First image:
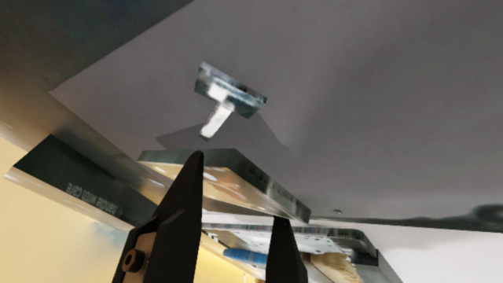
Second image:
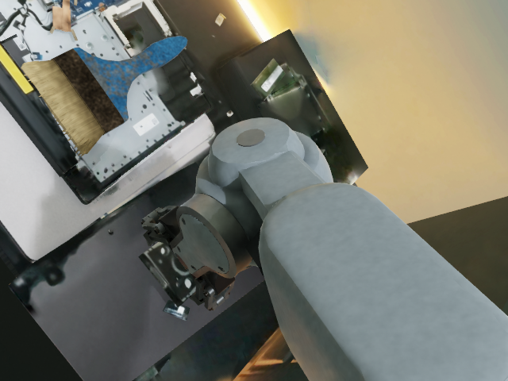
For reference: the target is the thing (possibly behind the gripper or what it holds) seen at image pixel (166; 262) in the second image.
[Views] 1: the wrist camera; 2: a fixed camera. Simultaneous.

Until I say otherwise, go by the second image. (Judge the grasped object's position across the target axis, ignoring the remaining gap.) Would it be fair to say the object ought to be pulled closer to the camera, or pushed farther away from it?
pulled

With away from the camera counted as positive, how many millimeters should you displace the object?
-12.4 mm

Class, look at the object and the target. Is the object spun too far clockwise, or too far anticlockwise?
anticlockwise

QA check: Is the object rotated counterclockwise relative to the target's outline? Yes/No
Yes

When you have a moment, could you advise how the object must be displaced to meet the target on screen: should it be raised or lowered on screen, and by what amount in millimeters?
Raised, 6.1 mm

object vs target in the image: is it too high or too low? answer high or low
low

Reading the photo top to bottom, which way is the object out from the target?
Toward the bottom

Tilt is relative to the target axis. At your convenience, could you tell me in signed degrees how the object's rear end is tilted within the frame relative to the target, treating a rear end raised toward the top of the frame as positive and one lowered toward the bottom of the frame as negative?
+11.2°

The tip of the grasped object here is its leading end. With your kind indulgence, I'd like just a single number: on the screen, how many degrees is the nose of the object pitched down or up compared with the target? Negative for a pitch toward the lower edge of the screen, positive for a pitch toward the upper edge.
-11.2°

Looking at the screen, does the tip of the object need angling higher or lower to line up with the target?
Higher

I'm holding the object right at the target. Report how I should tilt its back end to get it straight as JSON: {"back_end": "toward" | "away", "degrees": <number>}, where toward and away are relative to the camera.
{"back_end": "toward", "degrees": 7.1}

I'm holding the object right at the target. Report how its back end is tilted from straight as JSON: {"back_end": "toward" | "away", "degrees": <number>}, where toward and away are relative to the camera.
{"back_end": "away", "degrees": 7.1}

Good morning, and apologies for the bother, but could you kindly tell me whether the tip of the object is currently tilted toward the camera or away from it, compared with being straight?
Toward
